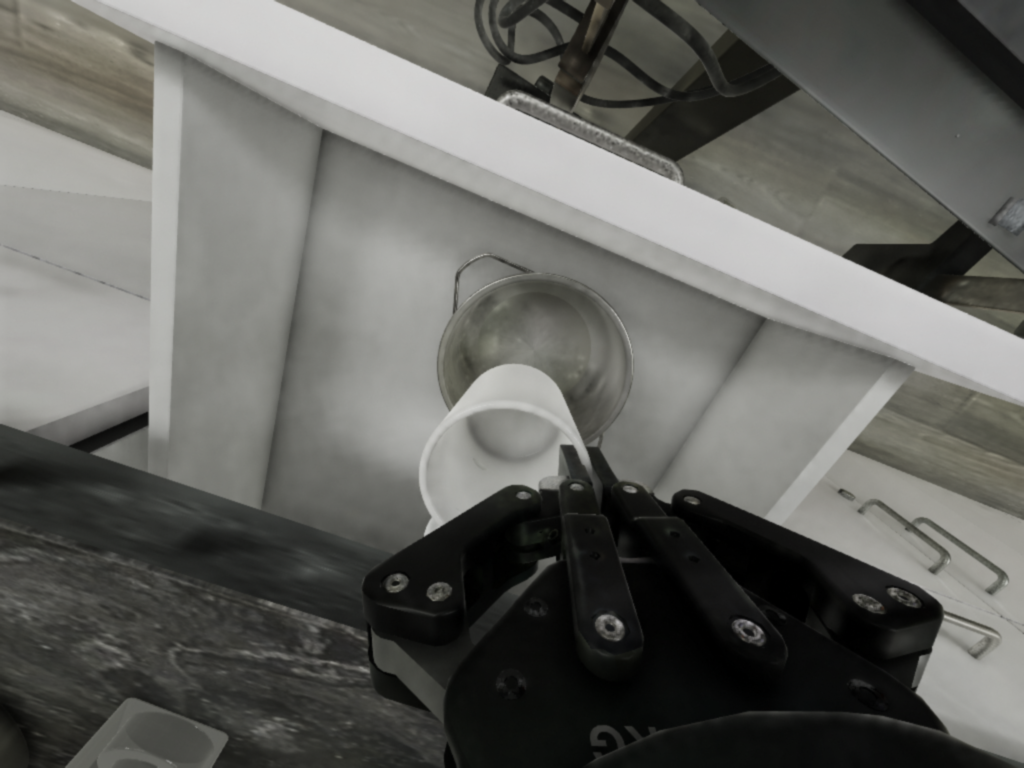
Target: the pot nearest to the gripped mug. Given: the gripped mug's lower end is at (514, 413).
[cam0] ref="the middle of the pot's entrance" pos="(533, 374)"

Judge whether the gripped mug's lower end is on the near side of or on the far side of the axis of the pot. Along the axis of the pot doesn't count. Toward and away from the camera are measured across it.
Far side

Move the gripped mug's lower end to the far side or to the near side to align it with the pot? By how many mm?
Near side, 24.8 mm

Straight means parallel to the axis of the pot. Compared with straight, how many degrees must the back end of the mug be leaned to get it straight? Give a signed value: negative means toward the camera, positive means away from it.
+5°

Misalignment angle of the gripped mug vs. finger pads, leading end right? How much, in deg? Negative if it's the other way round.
3

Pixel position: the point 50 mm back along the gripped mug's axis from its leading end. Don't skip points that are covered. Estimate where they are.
(509, 448)

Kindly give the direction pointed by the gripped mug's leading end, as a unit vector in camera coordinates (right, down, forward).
[0.05, -0.27, 0.96]

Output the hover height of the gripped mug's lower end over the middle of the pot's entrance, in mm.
5.1 mm

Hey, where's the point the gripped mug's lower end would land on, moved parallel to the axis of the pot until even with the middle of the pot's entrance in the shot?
(514, 410)

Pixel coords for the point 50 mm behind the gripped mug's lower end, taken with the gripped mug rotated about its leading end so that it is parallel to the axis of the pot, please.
(509, 457)

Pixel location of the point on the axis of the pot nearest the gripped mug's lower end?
(533, 377)

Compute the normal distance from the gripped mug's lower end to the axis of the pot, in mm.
26.9 mm
